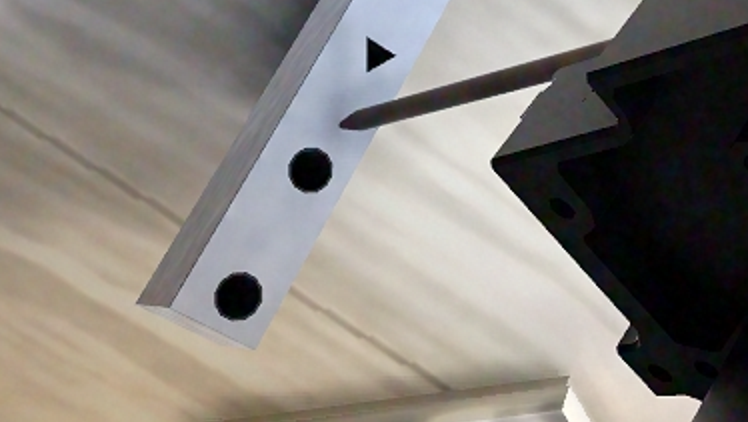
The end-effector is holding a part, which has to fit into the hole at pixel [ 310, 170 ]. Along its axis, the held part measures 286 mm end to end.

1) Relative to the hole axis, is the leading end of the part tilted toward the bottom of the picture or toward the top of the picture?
Down
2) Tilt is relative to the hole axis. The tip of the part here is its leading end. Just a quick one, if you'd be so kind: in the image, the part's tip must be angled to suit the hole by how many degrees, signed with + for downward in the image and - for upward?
-3°
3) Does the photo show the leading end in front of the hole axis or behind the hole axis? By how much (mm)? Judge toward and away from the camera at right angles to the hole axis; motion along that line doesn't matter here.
8 mm behind
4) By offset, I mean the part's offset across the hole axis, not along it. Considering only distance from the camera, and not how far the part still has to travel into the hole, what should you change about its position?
Move it closer to the camera
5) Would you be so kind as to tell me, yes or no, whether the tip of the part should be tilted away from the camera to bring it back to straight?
Yes
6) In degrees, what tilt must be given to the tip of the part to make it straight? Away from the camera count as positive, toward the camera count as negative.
+6°
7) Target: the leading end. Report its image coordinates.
(340, 125)
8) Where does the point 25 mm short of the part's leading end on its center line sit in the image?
(396, 110)
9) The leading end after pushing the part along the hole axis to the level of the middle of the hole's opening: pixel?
(338, 125)
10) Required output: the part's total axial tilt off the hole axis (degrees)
7
